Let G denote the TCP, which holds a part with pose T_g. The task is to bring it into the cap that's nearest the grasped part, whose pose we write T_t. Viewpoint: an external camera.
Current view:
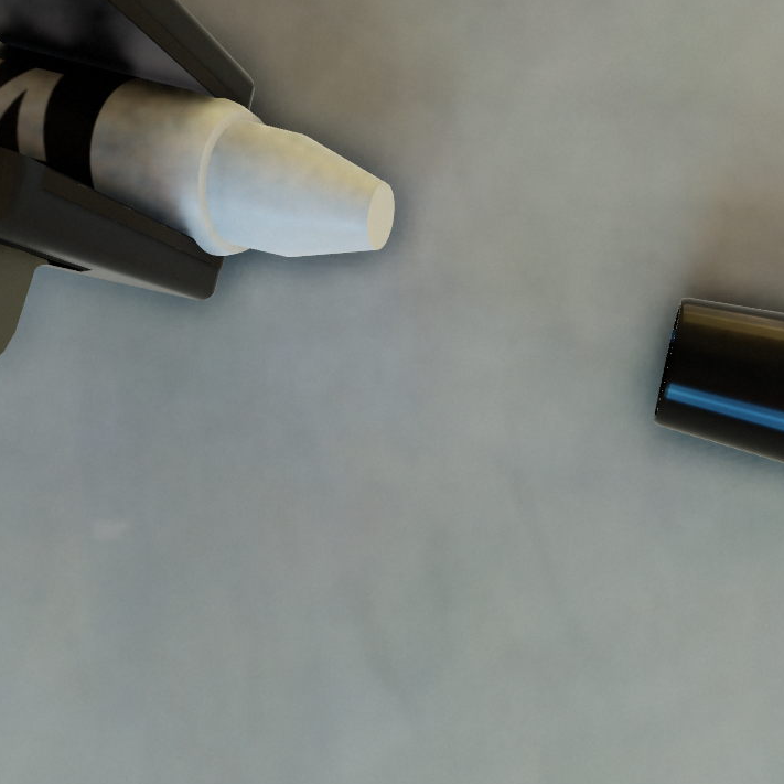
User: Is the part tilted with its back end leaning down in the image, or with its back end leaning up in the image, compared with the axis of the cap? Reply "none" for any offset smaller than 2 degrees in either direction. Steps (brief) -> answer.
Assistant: Leading end at (381, 216)
30 mm back along its center line: (120, 155)
If it were straight, that would be at (122, 154)
The difference has a component of 1.2 px down in the image
At about 8.72 px/mm, that's 1.2 / 8.72 = 0.1 mm
Its back end leans asin(0.1 / 30) = 0° that way
So: none
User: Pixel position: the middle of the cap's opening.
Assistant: (667, 360)
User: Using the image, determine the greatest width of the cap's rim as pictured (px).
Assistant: 116 px
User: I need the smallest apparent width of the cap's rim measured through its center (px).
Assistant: 4 px
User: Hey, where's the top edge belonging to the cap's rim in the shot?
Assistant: (680, 303)
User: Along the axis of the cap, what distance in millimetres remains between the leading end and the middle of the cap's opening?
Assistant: 37.5 mm
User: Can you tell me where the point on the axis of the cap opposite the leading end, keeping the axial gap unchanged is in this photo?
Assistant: (368, 291)
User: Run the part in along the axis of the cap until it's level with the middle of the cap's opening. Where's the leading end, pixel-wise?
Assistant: (683, 289)
